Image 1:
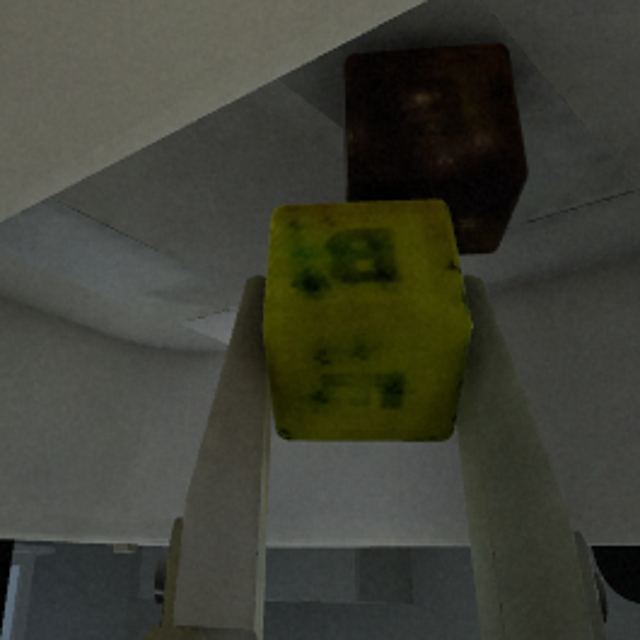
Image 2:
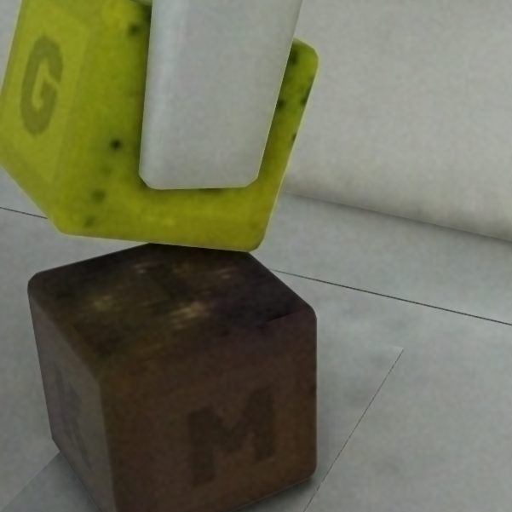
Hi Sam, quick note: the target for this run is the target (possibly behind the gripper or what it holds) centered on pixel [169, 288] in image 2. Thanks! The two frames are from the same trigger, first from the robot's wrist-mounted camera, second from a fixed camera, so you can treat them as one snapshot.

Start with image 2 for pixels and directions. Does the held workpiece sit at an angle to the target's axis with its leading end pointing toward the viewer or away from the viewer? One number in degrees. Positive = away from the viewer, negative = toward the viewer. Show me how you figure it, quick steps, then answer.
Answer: If it were straight, the held workpiece would be seen about 64° from end-on
It's seen about 73° from end-on
Its tail end leans 73 - 64 = 9° away from the viewer, so its leading end points toward the viewer
Final answer: -9
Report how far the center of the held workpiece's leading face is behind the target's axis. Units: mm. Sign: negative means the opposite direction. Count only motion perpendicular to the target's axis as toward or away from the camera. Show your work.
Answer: Image 2: leading end at (122, 206), target at (169, 288)
Image 1: leading end at (357, 260), target at (430, 225)
Let g be the gap along the axis, d the offset away from image 2's camera, and s the offset to the right in image 2
s ≈ -6.1 mm
In image 2 it looks 14.5 mm out along the axis: 0.86 g + 0.51 d + 0.01 s = 14.5
In image 1 it looks -16.3 mm across the axis (right is positive): -0.88 d + 0.48 s = -16.3
Solving: g = 7.9 mm, d = 15.2 mm
Final answer: 15.2
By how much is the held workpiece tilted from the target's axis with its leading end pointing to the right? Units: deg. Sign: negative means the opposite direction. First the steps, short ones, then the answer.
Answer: Leading end at (122, 206)
10 mm back along its center line: (137, 151)
If it were straight, that would be at (116, 152)
The difference has a component of 20.8 px to the right
At about 6.24 px/mm, that's 20.8 / 6.24 = 3.3 mm
Its tail end leans asin(3.3 / 10) = 19° that way, so its leading end points to the left
Final answer: -19
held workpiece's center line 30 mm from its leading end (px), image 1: (363, 366)
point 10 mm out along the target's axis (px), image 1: (433, 265)
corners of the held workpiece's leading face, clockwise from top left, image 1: (272, 200), (447, 194), (433, 313), (283, 315)
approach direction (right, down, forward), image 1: [0.02, -0.91, 0.41]
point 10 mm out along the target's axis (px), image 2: (164, 234)
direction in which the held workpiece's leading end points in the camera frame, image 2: [-0.33, 0.90, 0.27]
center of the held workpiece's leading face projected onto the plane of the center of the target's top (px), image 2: (127, 247)
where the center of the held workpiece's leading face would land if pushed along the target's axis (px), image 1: (356, 229)
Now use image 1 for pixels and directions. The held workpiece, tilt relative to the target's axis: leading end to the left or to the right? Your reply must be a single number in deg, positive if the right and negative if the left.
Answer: -1
